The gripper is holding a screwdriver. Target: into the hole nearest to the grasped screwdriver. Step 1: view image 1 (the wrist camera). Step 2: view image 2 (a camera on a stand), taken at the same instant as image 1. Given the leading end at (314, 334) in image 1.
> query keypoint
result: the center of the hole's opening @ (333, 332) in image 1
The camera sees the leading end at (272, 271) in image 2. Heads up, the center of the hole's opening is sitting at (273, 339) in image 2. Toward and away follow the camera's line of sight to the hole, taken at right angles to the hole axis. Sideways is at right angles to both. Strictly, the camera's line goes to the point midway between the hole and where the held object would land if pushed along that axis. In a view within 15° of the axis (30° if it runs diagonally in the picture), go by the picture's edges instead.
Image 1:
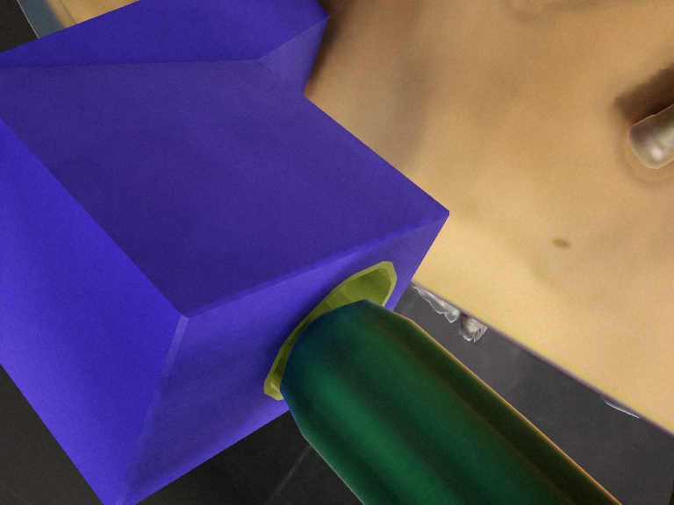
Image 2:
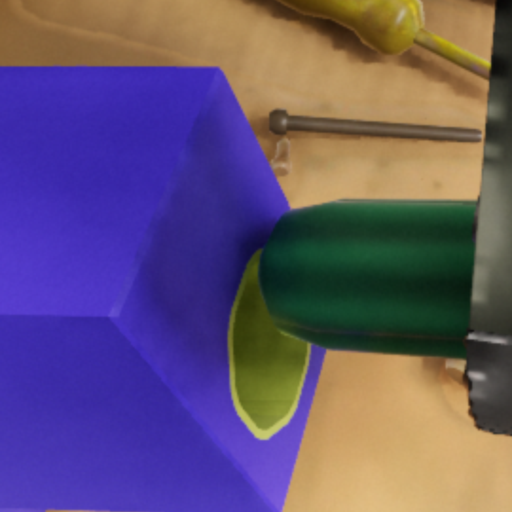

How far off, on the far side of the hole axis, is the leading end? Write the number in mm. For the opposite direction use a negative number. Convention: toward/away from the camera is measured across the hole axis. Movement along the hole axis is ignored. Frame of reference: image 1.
-11
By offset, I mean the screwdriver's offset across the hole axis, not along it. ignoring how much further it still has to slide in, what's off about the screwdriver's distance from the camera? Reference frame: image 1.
it's too close
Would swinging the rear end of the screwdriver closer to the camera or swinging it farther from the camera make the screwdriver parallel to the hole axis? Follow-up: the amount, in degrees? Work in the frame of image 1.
Closer, 1 degree
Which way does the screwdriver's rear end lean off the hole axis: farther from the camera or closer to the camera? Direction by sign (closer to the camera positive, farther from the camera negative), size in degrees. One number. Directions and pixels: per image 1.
-1
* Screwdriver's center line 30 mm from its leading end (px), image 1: (466, 484)
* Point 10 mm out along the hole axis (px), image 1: (376, 373)
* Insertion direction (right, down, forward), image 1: [-0.69, -0.62, 0.38]
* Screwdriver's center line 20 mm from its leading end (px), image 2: (403, 276)
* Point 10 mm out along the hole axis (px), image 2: (336, 341)
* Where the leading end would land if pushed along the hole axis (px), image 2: (262, 270)
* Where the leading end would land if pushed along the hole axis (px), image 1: (307, 327)
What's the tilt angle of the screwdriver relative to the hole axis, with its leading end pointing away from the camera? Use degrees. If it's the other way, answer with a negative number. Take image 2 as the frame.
0
